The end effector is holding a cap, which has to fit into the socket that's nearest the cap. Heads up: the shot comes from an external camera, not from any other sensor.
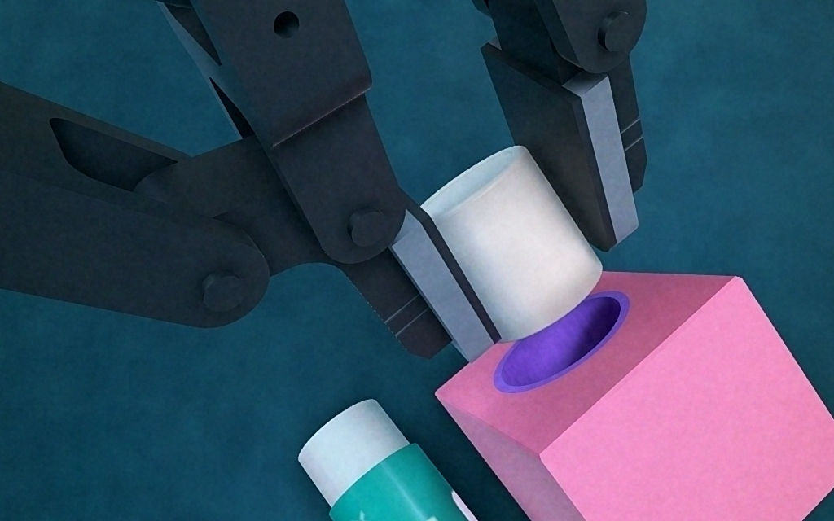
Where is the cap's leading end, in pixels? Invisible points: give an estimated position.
(542, 299)

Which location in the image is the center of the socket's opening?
(559, 339)

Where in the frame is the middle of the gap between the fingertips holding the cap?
(512, 245)

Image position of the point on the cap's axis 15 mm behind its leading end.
(497, 234)

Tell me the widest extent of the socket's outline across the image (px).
140

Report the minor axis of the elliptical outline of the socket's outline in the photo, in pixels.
51

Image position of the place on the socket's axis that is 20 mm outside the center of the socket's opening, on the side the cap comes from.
(497, 254)

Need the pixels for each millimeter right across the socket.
5.4

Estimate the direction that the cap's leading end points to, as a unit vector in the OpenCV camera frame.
[0.57, 0.79, 0.22]

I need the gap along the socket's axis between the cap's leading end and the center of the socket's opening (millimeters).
8

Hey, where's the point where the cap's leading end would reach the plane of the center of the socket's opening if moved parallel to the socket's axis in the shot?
(565, 333)

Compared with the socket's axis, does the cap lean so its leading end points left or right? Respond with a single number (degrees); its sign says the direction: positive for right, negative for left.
-1

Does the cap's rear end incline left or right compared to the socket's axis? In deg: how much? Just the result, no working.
1 degree right

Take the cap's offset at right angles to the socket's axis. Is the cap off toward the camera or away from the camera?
away from the camera

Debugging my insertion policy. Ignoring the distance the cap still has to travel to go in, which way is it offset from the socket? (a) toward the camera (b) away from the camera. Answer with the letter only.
b

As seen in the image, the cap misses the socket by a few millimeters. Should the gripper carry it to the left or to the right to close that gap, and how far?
To the left, 2 mm

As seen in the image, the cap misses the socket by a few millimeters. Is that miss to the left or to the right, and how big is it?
To the right, 2 mm

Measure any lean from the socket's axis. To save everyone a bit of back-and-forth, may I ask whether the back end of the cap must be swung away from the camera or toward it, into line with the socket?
Away

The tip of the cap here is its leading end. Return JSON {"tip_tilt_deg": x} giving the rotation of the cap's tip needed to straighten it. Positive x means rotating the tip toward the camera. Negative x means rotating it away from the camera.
{"tip_tilt_deg": 3}
